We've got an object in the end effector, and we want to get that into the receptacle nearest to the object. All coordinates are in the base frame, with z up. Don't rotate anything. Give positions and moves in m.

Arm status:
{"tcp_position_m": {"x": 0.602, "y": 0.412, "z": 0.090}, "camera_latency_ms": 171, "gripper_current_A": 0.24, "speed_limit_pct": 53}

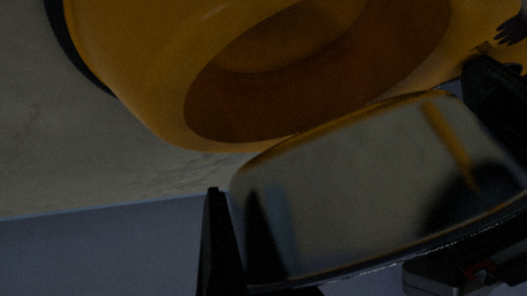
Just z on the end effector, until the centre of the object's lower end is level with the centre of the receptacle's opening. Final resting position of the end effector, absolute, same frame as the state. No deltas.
{"x": 0.602, "y": 0.412, "z": 0.063}
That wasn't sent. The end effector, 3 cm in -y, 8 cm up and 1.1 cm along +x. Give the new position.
{"x": 0.613, "y": 0.382, "z": 0.170}
